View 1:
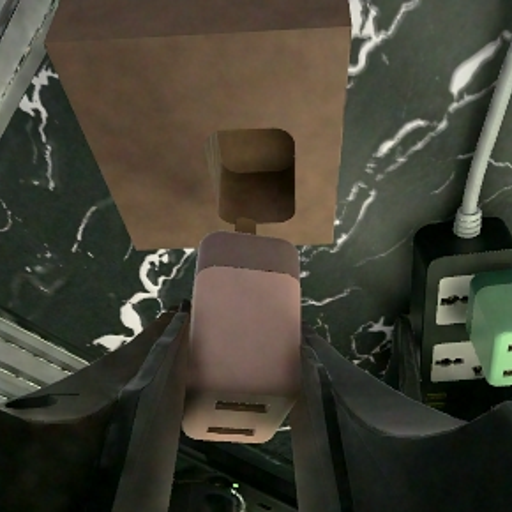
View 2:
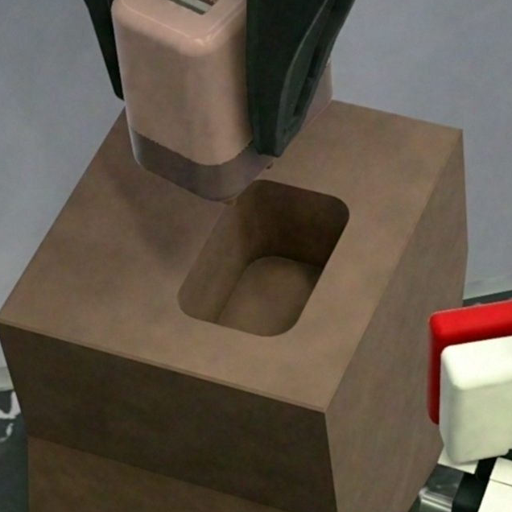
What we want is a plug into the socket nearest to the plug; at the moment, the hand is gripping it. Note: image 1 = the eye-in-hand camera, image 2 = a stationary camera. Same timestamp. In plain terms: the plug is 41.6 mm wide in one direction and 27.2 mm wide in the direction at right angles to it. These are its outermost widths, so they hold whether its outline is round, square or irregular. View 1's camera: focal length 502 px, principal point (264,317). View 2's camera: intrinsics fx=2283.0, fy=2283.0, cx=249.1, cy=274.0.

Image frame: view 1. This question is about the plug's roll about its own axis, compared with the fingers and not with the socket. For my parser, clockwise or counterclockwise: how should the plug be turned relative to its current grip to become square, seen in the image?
counterclockwise

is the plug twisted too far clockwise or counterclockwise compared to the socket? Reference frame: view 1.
clockwise

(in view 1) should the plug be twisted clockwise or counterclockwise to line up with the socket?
counterclockwise

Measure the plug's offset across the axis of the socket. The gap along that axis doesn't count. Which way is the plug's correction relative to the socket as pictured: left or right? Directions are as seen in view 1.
Right

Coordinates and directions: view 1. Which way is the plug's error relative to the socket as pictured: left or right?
Left

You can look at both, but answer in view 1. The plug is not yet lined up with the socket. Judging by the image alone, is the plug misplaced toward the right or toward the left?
Toward the left
